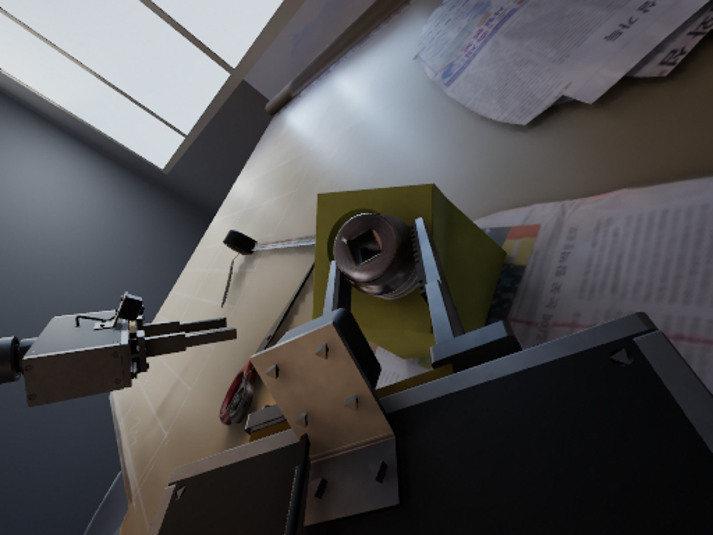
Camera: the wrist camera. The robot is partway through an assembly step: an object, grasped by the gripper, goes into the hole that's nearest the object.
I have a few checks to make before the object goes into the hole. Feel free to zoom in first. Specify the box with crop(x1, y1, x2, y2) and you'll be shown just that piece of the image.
crop(260, 130, 540, 410)
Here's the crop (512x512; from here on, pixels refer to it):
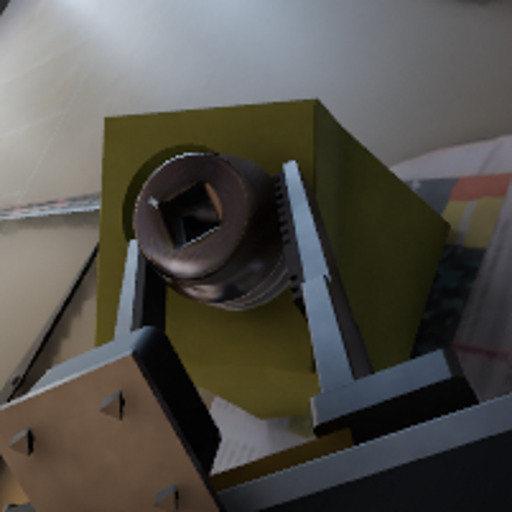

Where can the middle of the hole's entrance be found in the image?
(183, 212)

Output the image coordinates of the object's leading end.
(239, 241)

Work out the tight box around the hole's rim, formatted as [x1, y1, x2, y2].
[121, 144, 249, 281]

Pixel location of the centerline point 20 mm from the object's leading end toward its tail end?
(215, 228)

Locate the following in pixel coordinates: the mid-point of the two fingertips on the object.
(219, 218)

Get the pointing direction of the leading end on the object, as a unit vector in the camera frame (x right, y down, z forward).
[0.43, 0.17, 0.89]

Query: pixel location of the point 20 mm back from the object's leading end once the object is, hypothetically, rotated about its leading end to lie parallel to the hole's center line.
(216, 234)

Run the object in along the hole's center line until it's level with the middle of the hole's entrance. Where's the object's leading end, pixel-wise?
(242, 241)

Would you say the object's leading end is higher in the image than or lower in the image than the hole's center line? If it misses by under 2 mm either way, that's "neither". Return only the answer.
lower

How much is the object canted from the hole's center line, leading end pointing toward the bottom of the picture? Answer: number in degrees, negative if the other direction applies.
4.5

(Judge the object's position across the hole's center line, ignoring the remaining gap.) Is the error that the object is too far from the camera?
No

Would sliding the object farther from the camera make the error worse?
No

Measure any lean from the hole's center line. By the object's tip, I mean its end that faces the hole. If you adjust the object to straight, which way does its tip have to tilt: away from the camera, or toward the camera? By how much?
Away from the camera, 2.7 degrees

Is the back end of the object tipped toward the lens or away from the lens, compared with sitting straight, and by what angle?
Away from the lens, 2.7°
